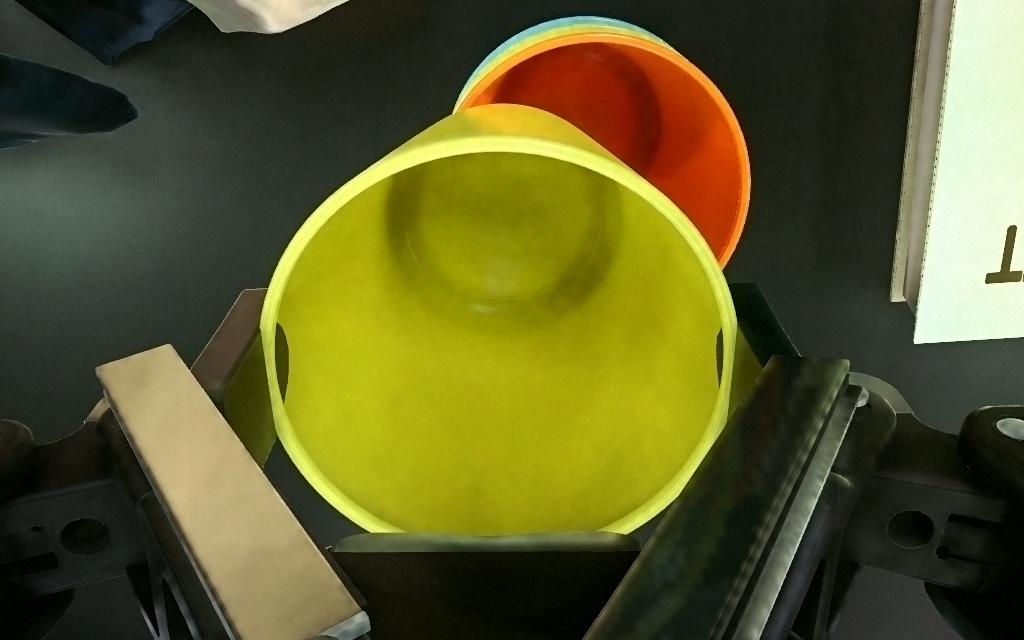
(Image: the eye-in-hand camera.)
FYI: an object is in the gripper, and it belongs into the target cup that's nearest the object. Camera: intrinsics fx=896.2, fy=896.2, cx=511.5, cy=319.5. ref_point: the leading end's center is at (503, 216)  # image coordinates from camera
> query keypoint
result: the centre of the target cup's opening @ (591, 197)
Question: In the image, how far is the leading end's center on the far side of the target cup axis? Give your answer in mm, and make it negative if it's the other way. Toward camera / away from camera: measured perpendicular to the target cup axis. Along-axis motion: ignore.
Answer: 2.3
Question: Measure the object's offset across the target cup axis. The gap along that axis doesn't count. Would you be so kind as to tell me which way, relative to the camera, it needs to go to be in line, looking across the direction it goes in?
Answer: Toward the camera
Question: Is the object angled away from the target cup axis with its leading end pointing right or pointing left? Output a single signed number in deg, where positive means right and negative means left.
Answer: 0
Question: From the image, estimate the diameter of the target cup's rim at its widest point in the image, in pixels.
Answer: 302
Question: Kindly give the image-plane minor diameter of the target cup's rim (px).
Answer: 287
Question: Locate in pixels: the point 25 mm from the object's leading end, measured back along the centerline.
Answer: (502, 251)
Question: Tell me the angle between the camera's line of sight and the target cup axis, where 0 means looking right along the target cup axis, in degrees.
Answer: 17
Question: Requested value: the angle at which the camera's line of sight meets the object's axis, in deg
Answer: 18
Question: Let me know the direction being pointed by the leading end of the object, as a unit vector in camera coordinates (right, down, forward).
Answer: [0.00, -0.41, 0.91]
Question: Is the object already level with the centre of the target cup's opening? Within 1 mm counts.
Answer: Yes
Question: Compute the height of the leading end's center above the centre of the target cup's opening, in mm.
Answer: 0.8
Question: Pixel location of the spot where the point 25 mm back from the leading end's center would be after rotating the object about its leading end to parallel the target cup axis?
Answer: (501, 250)
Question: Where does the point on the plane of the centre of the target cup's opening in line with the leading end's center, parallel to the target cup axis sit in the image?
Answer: (503, 215)
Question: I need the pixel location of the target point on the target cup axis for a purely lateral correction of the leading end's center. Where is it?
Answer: (591, 198)
